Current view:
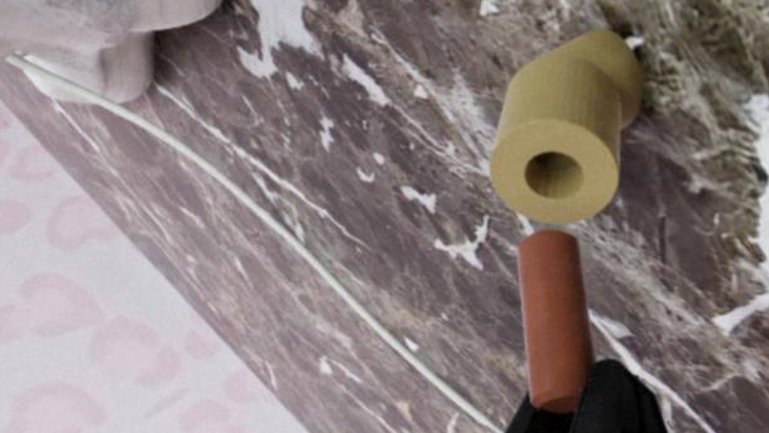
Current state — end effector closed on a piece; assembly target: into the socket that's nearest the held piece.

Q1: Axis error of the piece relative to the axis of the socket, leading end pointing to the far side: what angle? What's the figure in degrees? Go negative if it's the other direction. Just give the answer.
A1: -17

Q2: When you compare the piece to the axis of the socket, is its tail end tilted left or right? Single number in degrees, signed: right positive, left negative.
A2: 12

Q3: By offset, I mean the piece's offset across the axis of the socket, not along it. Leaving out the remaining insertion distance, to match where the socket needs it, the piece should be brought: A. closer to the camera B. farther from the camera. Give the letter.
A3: B

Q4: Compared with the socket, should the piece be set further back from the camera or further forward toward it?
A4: Further back

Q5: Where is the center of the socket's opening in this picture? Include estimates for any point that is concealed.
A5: (554, 176)

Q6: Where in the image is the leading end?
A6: (547, 241)

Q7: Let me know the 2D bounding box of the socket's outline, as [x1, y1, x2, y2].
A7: [524, 151, 583, 198]

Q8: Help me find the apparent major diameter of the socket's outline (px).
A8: 59

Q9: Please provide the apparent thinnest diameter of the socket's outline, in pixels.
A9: 47

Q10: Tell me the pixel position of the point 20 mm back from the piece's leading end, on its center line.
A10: (558, 338)

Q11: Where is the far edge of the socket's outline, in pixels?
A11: (551, 198)

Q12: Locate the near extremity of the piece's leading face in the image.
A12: (551, 225)

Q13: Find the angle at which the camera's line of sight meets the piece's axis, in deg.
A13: 61

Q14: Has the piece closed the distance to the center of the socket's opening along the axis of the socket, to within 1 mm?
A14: No

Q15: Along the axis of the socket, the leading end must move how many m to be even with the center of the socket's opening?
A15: 0.022 m

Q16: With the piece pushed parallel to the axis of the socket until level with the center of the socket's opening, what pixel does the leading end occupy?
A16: (556, 173)

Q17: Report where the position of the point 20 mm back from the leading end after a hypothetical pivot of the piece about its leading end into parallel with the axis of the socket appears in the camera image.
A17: (536, 321)
